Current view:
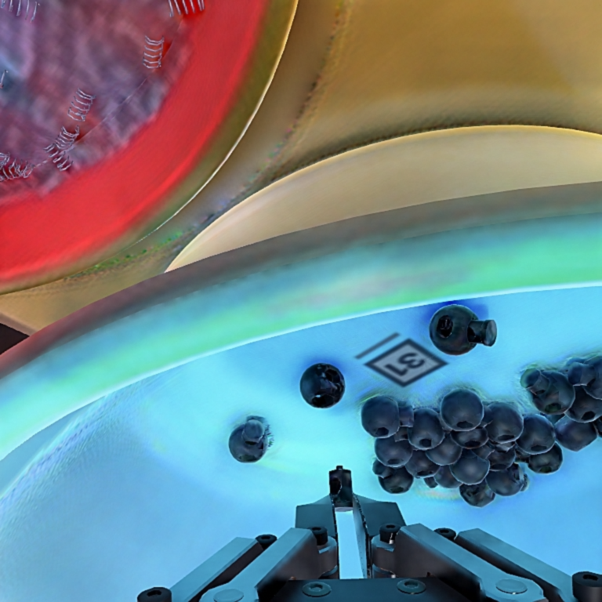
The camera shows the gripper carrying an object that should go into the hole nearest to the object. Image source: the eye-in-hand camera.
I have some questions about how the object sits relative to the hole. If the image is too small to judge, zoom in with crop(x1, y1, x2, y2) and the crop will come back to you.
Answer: crop(250, 360, 420, 530)
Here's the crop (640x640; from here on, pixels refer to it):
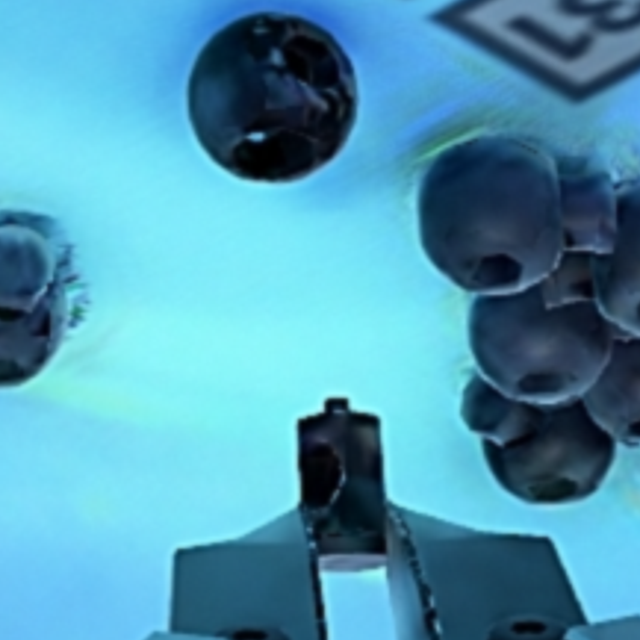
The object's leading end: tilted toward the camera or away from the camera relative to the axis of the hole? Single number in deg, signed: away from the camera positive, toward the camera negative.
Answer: -12
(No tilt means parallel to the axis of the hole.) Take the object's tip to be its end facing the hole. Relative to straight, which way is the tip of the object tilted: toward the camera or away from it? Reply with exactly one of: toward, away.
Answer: toward
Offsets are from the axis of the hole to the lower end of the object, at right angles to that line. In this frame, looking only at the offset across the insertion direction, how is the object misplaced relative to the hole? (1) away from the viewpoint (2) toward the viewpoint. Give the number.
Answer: 1
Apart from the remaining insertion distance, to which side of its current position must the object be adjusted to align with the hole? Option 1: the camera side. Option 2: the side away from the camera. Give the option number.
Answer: 1
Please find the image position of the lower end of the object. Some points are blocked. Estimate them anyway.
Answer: (336, 399)
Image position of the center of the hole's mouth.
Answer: (275, 154)
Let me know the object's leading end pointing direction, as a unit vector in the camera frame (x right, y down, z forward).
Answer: [-0.03, -0.87, 0.49]
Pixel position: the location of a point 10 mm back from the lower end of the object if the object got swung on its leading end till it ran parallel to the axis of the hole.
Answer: (343, 498)
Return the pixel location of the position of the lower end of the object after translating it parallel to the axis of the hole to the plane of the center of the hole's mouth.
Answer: (320, 170)
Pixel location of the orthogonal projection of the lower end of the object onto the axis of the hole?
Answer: (287, 385)
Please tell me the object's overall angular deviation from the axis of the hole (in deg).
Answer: 12
